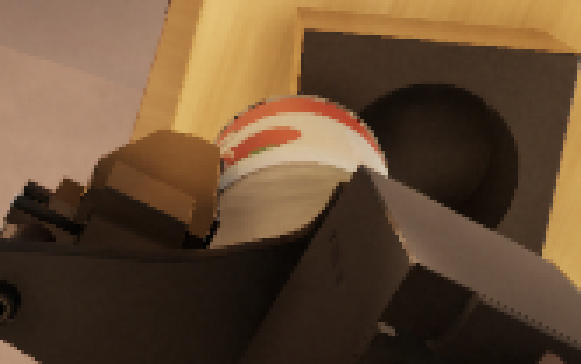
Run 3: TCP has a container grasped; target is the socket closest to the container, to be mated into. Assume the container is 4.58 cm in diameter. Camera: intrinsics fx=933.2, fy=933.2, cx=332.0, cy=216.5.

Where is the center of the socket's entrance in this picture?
(426, 175)
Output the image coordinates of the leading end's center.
(296, 184)
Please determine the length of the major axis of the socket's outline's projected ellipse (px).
190
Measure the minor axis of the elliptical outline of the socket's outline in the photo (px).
175
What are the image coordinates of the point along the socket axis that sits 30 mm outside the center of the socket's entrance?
(449, 218)
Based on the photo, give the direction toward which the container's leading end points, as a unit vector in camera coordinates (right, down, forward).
[-0.05, -0.35, 0.94]
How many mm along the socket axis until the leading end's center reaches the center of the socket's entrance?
2 mm
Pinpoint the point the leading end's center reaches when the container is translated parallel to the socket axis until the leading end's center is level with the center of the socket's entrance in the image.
(295, 181)
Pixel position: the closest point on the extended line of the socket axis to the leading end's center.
(427, 178)
